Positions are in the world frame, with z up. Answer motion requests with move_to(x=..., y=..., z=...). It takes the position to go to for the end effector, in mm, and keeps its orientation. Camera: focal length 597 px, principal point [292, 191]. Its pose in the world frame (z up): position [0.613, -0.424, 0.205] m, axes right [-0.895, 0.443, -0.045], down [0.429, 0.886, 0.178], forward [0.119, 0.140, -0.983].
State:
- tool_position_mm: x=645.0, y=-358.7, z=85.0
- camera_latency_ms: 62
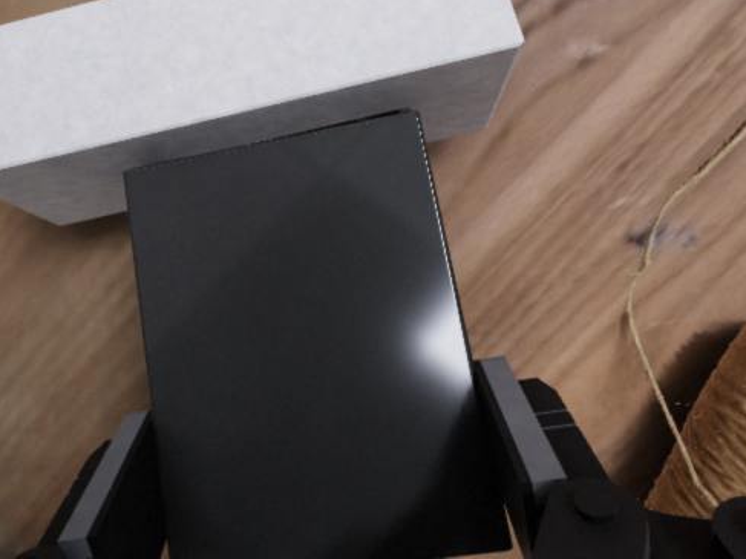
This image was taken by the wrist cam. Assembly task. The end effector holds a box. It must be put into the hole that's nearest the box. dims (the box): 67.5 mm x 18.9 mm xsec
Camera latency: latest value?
62 ms

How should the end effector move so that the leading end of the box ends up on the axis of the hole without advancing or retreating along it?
move_to(x=648.1, y=-351.9, z=70.9)
